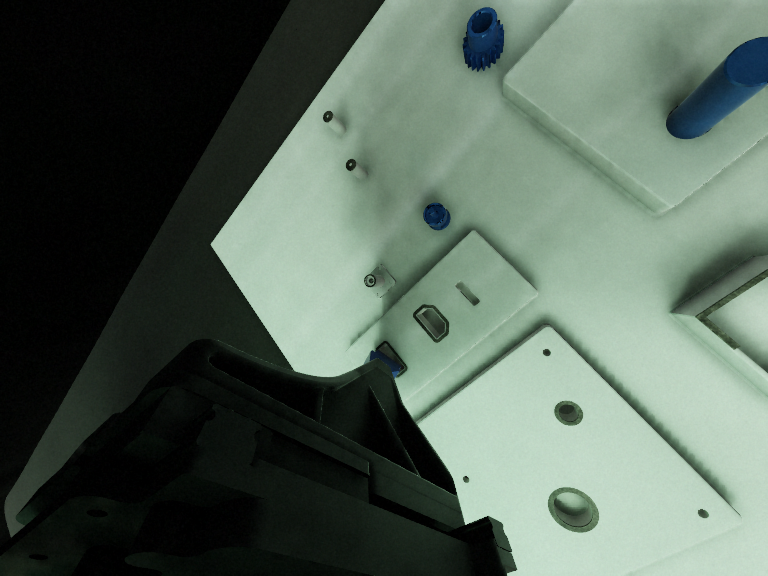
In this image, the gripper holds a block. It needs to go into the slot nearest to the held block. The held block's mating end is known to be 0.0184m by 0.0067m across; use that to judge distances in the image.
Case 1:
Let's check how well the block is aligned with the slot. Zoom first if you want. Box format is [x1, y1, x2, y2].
[350, 310, 450, 410]
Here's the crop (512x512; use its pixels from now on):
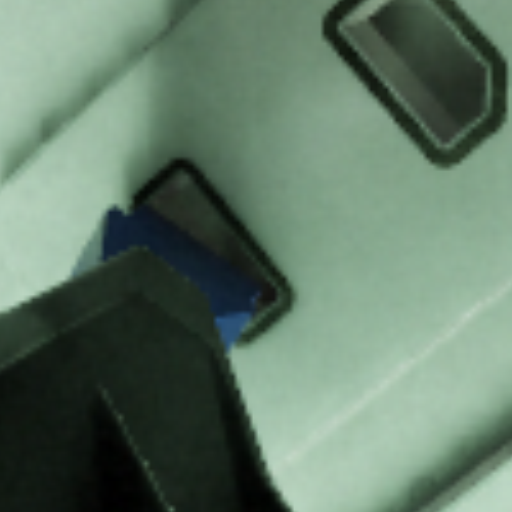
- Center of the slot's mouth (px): (209, 251)
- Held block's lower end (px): (190, 265)
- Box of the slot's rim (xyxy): [143, 174, 278, 329]
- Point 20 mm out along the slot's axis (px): (146, 291)
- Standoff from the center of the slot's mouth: 1 mm
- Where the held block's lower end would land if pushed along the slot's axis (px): (194, 262)

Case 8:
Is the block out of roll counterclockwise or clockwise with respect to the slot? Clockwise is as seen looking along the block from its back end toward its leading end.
Counterclockwise

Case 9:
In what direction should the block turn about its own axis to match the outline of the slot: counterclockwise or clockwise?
Clockwise

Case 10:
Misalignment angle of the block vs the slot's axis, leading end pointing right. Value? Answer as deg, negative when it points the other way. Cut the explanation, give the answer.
-2

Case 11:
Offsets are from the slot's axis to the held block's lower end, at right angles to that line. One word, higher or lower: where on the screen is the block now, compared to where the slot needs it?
lower

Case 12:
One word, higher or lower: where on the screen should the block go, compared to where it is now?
higher

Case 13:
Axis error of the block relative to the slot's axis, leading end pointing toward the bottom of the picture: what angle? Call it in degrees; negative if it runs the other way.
-2
